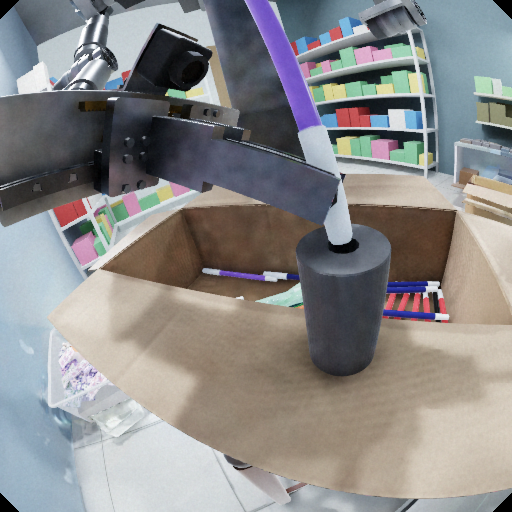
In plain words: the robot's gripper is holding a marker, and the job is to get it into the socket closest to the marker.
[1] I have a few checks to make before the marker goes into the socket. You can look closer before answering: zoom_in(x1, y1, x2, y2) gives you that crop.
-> zoom_in(300, 180, 400, 280)
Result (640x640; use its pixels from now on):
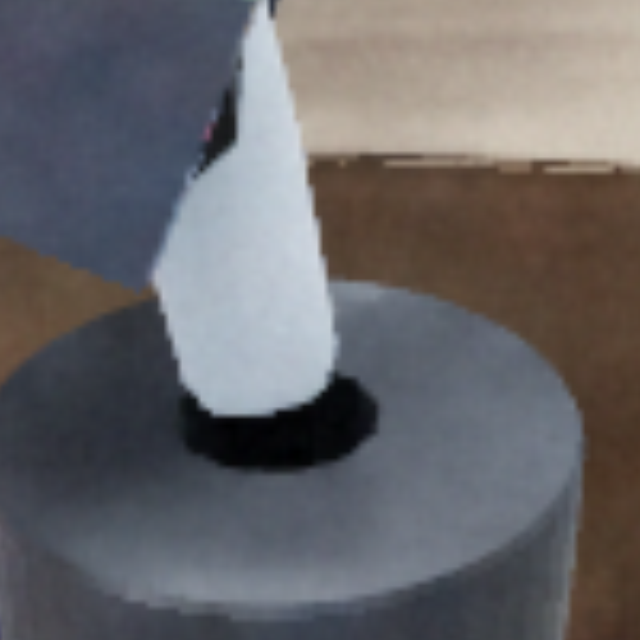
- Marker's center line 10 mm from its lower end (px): [227, 219]
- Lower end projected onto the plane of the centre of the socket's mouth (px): [267, 409]
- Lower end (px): [266, 392]

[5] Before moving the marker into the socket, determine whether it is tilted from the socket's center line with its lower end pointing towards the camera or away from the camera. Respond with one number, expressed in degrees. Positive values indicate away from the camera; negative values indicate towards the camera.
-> -12

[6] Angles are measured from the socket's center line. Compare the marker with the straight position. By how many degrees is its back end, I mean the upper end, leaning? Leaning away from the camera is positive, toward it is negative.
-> +12°
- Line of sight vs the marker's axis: 72 degrees
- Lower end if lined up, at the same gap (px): [275, 397]
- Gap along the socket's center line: 1 mm
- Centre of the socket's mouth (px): [276, 414]

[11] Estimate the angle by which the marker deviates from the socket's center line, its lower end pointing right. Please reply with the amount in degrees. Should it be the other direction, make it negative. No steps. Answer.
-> +9

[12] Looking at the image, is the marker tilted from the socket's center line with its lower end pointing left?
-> No
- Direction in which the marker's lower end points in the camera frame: [0.30, 0.91, 0.27]
